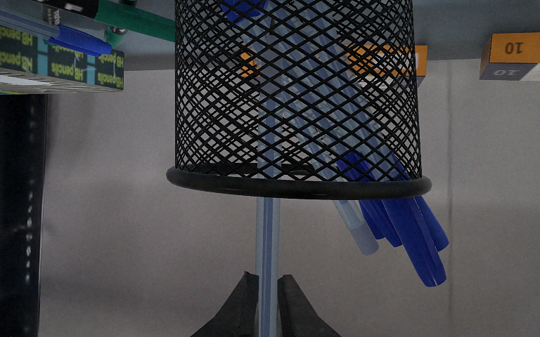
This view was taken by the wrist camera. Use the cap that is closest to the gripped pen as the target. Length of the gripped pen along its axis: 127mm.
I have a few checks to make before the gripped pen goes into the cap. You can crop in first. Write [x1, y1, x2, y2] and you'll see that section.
[200, 0, 340, 140]
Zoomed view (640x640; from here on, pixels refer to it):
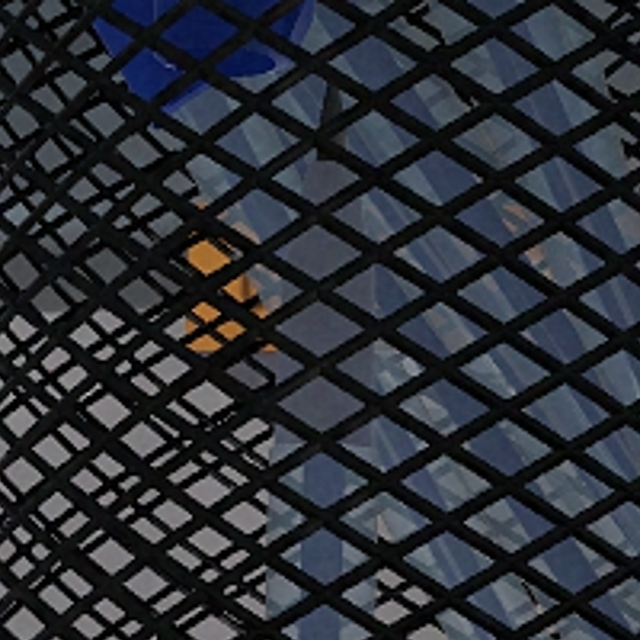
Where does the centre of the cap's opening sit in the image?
(221, 61)
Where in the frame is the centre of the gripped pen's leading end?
(333, 76)
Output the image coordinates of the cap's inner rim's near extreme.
(220, 45)
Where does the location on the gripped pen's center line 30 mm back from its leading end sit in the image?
(322, 524)
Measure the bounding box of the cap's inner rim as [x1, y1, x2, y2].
[166, 45, 275, 76]
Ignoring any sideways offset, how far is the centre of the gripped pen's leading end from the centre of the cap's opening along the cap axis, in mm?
1.2 mm
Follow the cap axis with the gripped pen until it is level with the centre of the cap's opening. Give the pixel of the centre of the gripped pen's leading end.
(333, 57)
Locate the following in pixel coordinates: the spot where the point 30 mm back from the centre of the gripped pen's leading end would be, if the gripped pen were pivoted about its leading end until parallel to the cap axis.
(317, 524)
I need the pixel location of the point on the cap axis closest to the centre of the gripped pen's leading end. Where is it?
(220, 79)
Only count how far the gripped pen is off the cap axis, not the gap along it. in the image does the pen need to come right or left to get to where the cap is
left
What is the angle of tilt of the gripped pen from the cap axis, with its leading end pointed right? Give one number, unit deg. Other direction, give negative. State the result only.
-0.6
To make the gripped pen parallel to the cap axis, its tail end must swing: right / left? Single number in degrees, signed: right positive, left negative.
-0.6
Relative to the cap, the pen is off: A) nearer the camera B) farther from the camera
A
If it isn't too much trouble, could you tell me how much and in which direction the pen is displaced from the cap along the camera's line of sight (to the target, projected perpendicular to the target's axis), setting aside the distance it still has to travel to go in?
2.2 mm toward the camera
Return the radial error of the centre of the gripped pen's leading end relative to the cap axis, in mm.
7.9 mm
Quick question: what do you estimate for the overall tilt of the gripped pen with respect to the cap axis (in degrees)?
0.6°
